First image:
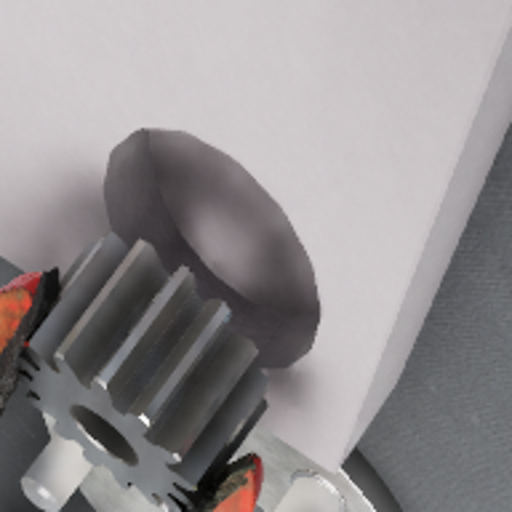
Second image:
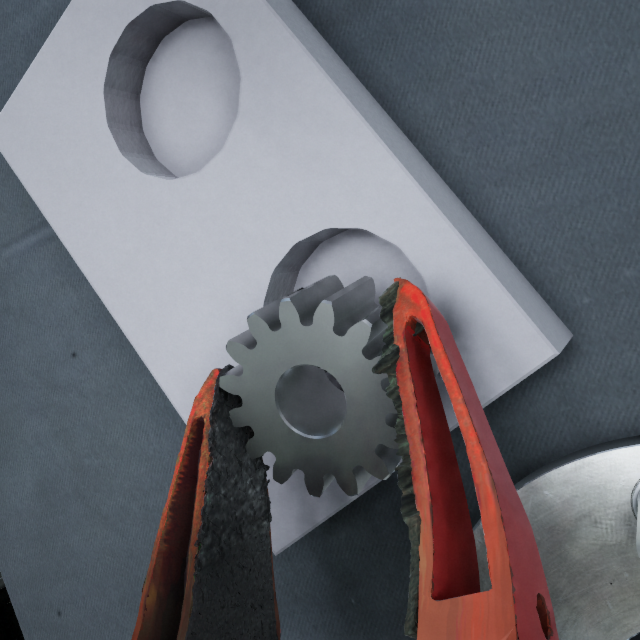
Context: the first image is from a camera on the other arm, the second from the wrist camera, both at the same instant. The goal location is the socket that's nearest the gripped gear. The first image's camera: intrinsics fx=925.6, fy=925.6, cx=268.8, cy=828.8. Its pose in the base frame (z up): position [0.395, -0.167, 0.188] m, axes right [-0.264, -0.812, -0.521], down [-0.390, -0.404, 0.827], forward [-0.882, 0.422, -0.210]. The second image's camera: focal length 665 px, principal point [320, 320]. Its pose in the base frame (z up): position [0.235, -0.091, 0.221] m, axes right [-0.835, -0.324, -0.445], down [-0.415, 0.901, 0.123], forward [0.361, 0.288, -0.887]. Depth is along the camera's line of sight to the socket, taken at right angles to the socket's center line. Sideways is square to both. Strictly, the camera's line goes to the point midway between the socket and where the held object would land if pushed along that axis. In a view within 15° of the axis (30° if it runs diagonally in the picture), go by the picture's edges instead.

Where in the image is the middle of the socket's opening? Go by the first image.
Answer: [211, 262]
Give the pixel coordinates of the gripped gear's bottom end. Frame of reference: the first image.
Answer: [180, 331]
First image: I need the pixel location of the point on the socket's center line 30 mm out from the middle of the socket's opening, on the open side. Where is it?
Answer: [119, 382]
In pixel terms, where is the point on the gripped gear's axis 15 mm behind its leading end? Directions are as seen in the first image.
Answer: [135, 393]
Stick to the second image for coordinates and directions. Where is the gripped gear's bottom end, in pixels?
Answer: [353, 363]
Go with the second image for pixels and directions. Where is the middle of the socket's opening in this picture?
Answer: [343, 321]
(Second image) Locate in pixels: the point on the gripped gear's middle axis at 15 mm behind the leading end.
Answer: [329, 384]
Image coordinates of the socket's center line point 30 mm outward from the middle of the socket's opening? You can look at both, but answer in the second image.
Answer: [283, 339]
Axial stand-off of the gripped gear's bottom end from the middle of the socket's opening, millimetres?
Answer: 8.2 mm
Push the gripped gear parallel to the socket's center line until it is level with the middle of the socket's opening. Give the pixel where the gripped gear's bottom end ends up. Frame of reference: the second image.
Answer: [366, 357]
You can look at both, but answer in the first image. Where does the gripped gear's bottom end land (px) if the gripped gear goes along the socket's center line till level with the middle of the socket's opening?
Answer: [203, 301]
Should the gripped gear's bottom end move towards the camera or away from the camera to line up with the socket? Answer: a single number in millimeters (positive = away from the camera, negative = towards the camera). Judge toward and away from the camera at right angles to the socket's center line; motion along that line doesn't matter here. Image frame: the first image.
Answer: -10.0
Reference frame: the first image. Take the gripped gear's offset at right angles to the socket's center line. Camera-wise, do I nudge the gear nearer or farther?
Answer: nearer
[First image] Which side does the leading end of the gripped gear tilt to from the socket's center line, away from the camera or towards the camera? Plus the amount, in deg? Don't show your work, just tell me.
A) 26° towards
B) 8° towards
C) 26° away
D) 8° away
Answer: B
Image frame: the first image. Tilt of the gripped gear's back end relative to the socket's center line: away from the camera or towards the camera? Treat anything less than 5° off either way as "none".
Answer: away
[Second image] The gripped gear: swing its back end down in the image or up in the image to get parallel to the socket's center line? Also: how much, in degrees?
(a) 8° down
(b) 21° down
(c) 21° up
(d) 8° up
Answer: d
